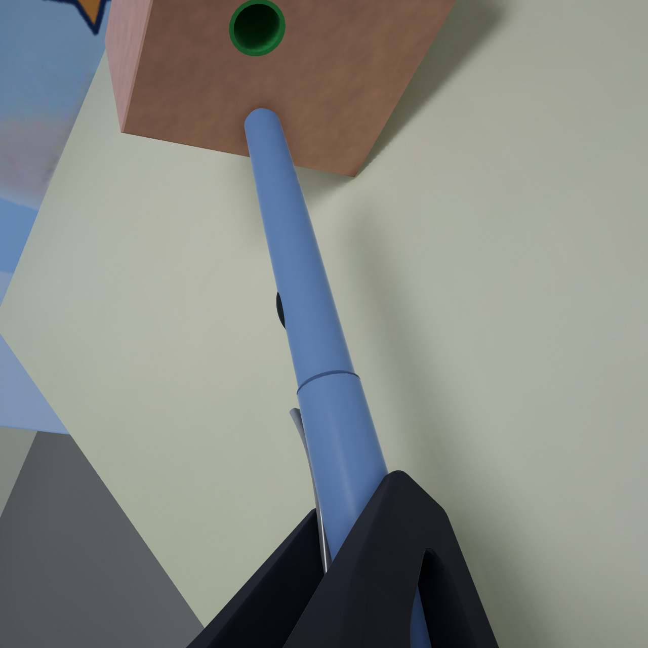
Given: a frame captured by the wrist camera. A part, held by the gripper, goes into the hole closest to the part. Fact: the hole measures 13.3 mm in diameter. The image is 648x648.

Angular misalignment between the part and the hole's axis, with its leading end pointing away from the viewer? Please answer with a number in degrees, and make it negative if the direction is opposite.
-1.1
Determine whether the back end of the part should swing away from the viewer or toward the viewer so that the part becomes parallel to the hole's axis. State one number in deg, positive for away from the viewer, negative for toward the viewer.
-1.1
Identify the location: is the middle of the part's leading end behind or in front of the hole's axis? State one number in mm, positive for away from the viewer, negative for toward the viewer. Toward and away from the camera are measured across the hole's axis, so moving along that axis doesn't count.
13.4
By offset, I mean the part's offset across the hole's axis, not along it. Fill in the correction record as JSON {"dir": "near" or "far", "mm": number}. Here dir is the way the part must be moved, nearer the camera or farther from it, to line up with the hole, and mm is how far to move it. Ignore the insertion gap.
{"dir": "near", "mm": 13.4}
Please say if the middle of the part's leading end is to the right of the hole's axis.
No
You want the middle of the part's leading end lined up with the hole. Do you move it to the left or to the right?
Right
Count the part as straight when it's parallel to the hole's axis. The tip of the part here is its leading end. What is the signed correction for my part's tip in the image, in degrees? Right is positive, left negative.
-5.2°
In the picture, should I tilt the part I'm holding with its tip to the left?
Yes
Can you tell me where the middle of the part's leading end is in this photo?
[260, 119]
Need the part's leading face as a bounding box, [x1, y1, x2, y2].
[244, 105, 277, 133]
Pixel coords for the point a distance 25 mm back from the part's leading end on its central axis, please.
[276, 182]
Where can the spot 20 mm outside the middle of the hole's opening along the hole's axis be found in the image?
[275, 67]
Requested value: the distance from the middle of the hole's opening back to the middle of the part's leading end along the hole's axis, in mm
18.7
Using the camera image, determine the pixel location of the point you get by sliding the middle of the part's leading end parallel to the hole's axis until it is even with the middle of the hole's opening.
[245, 82]
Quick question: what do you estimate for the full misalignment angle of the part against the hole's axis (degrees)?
5.3
